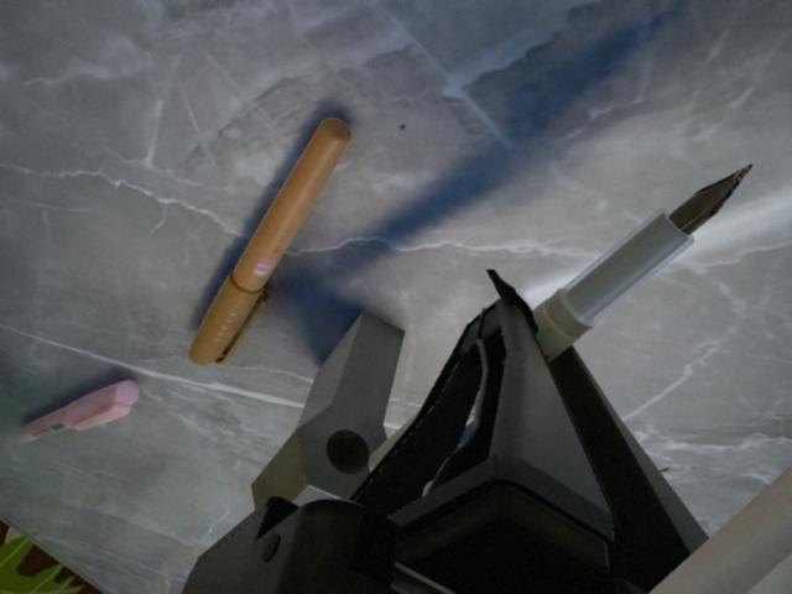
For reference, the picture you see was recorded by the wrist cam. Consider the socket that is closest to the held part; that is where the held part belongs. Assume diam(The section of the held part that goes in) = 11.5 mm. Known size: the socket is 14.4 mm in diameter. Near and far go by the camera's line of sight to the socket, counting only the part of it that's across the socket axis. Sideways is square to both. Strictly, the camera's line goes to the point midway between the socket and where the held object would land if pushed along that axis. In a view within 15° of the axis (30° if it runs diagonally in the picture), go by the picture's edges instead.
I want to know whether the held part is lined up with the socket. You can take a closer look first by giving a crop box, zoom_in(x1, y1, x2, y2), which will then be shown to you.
zoom_in(280, 390, 450, 560)
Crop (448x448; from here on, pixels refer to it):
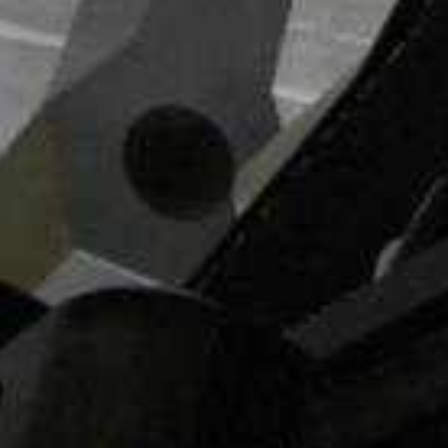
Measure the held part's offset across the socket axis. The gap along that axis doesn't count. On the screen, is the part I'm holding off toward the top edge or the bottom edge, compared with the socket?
bottom
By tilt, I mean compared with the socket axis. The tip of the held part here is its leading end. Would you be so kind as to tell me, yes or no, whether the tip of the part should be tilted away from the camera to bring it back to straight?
Yes
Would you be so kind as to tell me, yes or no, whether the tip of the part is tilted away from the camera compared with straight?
No
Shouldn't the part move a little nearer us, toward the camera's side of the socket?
Yes
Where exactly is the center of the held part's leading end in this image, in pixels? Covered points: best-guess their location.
(261, 208)
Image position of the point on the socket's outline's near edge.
(139, 198)
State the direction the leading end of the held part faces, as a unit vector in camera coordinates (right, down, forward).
[-0.57, 0.61, 0.55]
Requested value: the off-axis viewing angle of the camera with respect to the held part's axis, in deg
45.4 deg
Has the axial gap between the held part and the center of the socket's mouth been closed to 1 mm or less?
No
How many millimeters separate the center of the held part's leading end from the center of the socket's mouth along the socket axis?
5.0 mm
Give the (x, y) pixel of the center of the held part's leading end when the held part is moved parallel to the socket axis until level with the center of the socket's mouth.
(242, 224)
